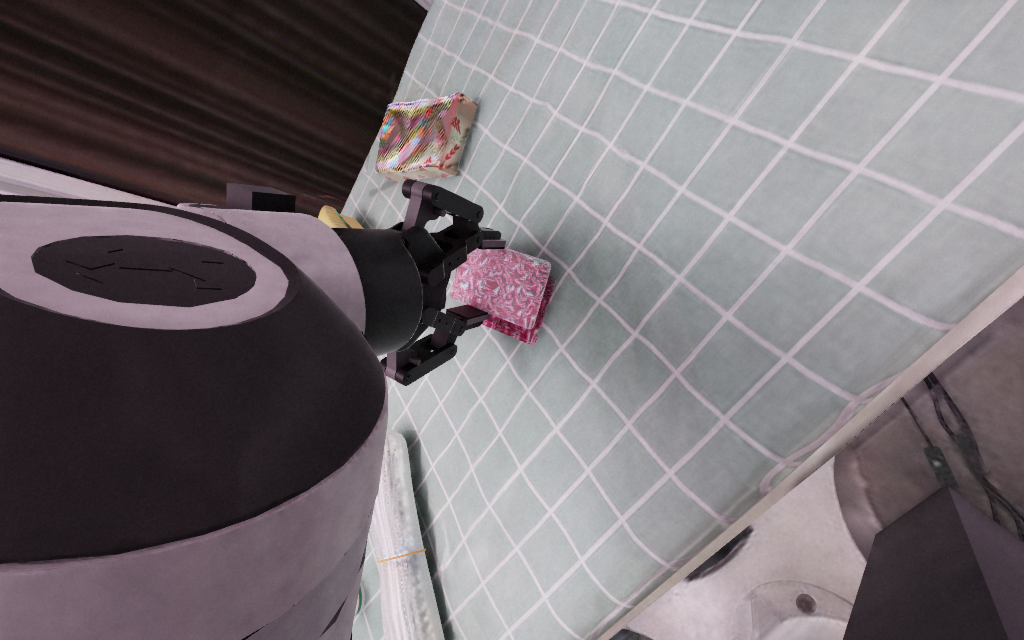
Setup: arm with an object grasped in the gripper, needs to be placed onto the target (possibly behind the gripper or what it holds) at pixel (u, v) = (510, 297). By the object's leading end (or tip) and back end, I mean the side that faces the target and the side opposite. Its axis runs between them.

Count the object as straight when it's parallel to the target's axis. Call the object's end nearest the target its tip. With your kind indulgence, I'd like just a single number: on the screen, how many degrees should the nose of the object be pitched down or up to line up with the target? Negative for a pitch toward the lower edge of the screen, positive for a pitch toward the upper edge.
-6°

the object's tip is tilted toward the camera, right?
no

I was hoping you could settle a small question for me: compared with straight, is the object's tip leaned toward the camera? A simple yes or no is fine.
No

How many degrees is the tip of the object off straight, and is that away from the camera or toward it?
18°, away from the camera
